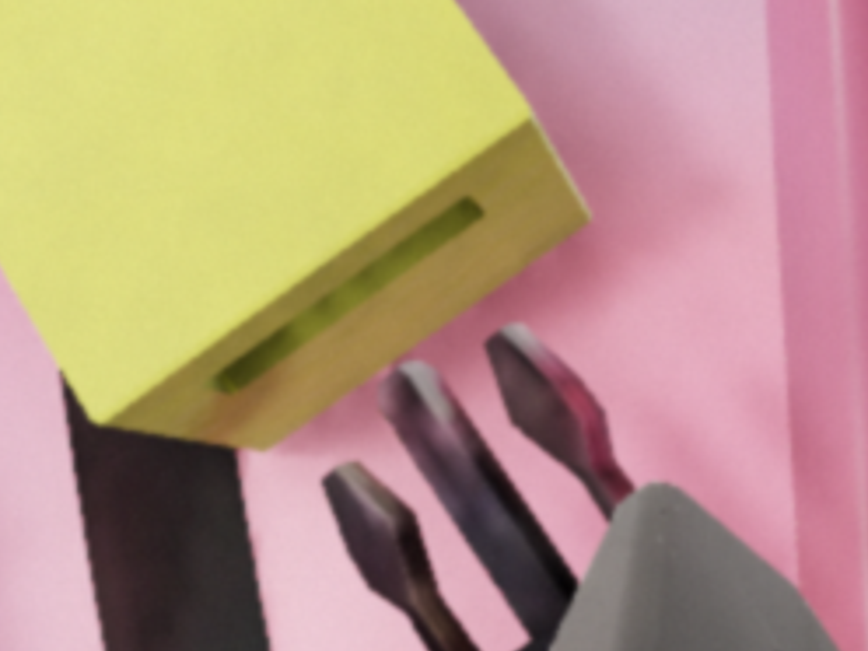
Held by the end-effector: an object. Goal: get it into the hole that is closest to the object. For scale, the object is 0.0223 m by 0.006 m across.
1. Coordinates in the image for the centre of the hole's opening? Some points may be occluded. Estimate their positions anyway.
(345, 298)

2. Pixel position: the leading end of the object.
(398, 373)

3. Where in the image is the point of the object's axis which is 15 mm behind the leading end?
(518, 555)

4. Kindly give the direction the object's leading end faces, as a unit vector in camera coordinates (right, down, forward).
[-0.56, -0.79, 0.24]

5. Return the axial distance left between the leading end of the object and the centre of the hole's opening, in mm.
9.7 mm

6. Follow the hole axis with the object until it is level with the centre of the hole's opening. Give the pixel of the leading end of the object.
(322, 259)

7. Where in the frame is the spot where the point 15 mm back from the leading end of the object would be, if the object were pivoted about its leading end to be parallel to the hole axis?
(522, 554)

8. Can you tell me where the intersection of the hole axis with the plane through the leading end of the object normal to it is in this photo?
(414, 402)

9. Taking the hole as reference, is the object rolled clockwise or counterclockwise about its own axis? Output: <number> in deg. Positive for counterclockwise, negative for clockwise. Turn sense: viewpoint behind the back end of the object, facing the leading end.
21

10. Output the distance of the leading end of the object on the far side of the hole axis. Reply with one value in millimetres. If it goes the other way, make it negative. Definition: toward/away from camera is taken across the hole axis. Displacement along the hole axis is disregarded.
-13.1

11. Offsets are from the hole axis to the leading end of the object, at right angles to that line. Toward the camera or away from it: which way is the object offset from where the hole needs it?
Toward

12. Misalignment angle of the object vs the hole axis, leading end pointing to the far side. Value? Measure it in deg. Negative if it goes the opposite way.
3

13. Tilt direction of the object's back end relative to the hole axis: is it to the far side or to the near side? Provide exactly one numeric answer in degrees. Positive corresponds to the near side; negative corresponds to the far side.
3

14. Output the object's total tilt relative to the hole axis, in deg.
4 degrees
